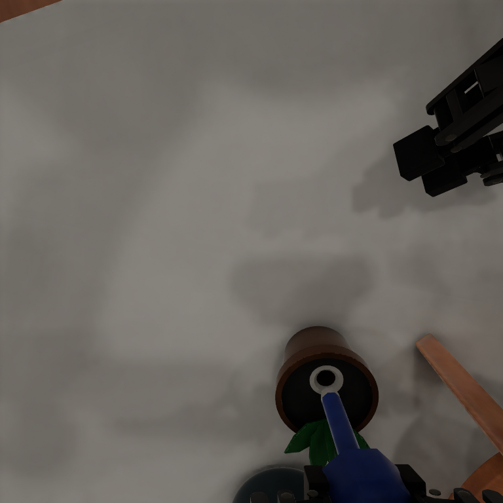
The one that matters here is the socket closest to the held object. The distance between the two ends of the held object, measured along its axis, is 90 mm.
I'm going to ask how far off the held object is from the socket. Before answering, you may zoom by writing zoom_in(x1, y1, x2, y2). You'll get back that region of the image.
zoom_in(280, 310, 410, 440)
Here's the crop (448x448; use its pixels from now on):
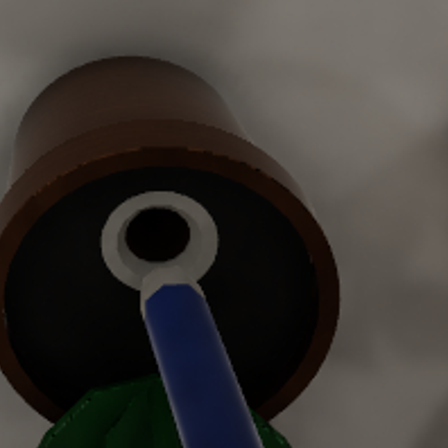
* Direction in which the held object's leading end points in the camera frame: [-0.01, -0.22, 0.97]
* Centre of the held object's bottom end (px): (166, 287)
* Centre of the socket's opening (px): (159, 242)

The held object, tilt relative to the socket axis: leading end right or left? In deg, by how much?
Left, 4°

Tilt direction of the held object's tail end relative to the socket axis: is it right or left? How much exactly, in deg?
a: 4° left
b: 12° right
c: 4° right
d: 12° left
c
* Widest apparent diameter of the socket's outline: 80 px
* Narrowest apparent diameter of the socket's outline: 69 px
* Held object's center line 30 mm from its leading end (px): (206, 400)
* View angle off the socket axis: 34°
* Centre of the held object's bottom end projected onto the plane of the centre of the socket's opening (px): (148, 210)

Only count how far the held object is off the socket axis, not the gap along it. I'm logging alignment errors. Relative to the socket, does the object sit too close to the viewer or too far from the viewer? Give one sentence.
It sits too close to the viewer.

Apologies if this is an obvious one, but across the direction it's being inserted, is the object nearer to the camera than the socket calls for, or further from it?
nearer
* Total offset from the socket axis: 7 mm
